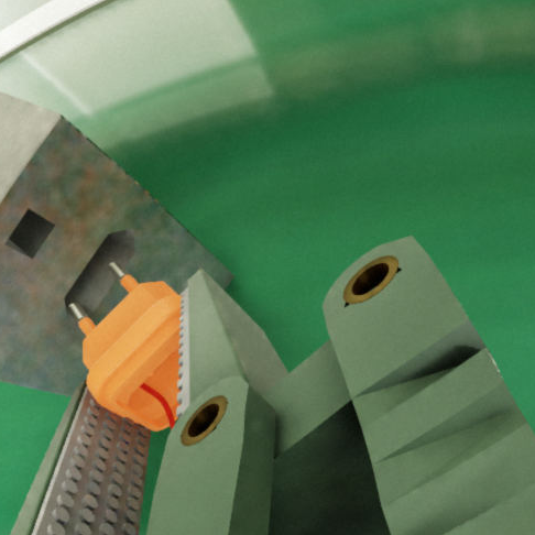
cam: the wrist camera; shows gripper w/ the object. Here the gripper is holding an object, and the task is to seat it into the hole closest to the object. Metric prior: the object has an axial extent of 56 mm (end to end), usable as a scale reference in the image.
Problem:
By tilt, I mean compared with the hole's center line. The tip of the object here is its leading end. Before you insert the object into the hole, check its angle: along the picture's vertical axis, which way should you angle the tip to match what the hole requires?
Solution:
Down
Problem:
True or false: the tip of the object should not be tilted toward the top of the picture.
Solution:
True
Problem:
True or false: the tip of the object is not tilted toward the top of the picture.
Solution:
False
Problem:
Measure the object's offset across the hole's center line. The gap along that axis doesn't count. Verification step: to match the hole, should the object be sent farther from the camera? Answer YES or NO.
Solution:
YES
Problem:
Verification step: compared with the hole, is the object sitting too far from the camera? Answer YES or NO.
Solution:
NO
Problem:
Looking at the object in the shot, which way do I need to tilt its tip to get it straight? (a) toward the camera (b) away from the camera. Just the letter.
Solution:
a
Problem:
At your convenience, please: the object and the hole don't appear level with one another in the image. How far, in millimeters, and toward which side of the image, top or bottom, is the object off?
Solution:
Toward the bottom, 4 mm
